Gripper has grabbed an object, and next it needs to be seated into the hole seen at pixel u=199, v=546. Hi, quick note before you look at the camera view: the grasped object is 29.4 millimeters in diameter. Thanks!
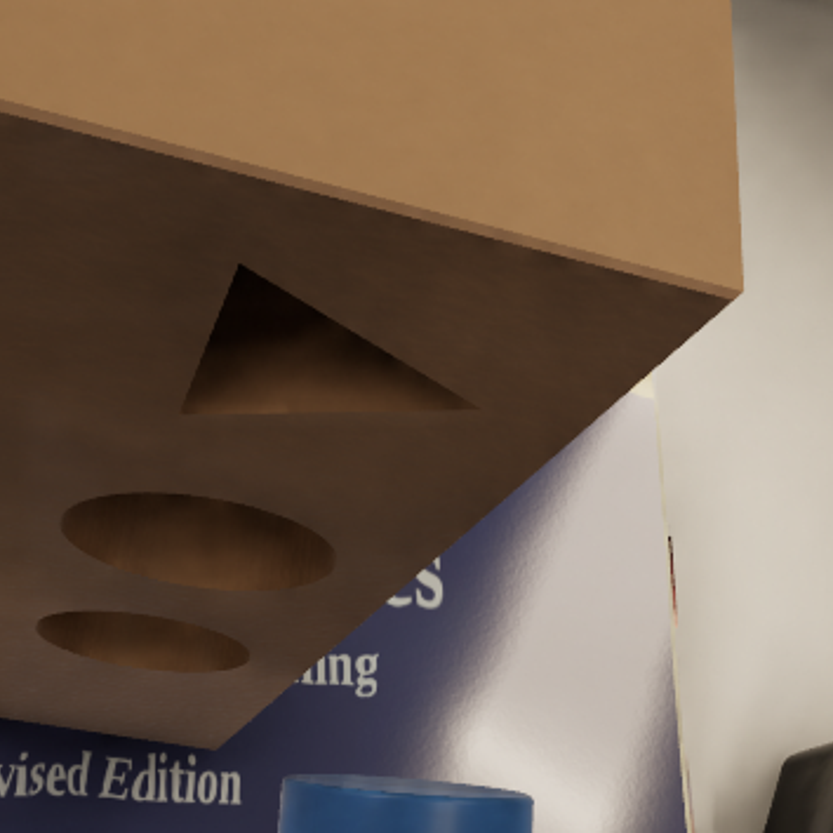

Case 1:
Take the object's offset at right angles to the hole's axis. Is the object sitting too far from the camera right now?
Yes

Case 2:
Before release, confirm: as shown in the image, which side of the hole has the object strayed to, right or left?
Right

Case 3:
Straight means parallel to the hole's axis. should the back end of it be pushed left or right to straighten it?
left

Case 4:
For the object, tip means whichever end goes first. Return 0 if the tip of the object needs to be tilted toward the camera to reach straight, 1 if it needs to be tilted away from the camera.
1
